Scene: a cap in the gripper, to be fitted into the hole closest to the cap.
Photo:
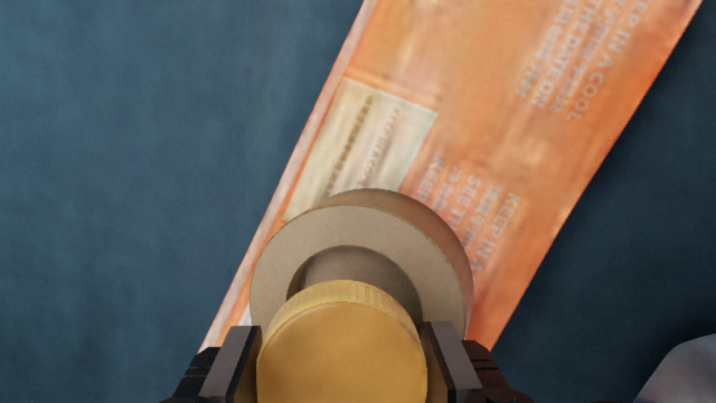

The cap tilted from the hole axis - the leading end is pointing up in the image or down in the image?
down
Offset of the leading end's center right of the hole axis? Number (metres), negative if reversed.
0.0050
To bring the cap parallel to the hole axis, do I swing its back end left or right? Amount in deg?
16° left
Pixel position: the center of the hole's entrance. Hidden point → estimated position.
(352, 314)
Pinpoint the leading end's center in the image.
(342, 356)
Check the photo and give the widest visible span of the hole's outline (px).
143
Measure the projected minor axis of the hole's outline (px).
128
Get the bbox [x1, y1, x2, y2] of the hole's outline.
[285, 245, 422, 380]
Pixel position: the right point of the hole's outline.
(423, 321)
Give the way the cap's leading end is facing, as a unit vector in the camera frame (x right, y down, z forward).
[-0.01, -0.13, 0.99]
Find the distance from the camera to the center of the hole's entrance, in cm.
19.1 cm
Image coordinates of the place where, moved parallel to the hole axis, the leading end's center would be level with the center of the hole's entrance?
(368, 316)
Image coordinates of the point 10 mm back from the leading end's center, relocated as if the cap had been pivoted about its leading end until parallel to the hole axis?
(330, 374)
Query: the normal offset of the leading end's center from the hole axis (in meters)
0.0050
